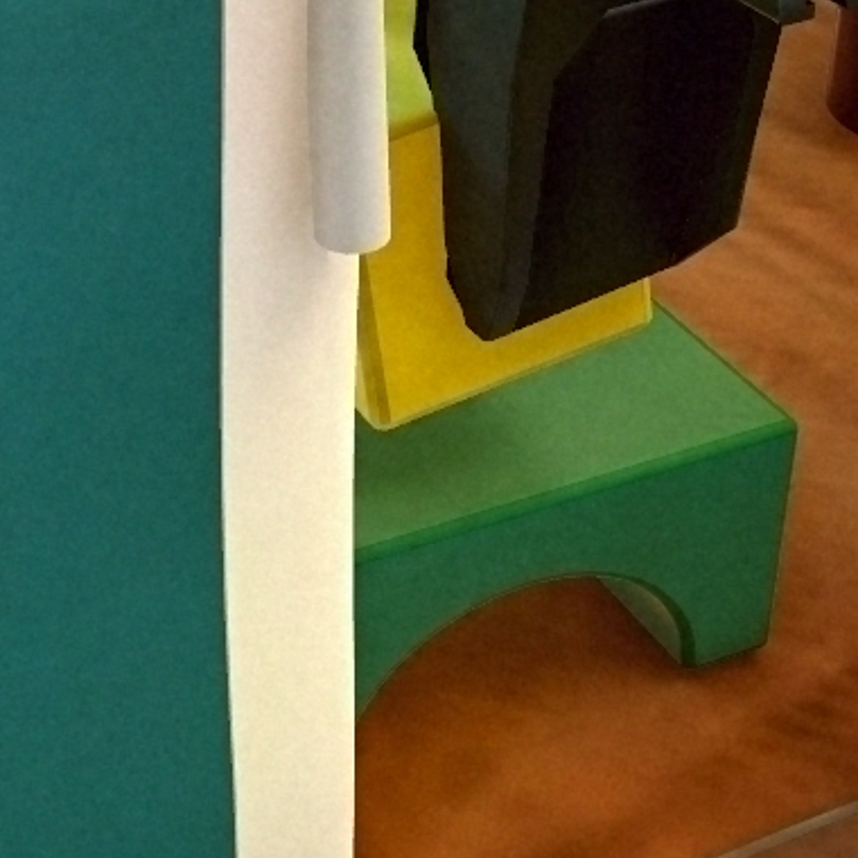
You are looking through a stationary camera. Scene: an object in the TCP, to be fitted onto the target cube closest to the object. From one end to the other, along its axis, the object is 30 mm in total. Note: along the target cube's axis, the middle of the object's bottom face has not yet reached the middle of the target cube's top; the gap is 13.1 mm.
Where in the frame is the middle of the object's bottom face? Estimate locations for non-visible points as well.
(442, 311)
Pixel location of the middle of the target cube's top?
(456, 422)
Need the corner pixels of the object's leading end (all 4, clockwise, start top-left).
(244, 298), (498, 200), (658, 326), (378, 438)
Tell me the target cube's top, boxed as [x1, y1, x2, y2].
[117, 277, 807, 592]
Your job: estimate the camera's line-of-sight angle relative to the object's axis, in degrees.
57 degrees
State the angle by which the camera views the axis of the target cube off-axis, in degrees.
55 degrees
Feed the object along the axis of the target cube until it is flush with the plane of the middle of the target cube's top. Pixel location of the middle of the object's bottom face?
(438, 421)
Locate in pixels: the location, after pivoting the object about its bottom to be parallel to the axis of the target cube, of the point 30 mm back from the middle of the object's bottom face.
(453, 32)
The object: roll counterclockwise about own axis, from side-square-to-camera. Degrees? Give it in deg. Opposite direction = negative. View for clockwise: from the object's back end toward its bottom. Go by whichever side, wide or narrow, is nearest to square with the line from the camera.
+24
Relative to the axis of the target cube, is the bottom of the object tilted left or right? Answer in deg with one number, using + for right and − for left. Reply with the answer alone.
+8
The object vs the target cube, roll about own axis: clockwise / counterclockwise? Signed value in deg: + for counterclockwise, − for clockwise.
-1
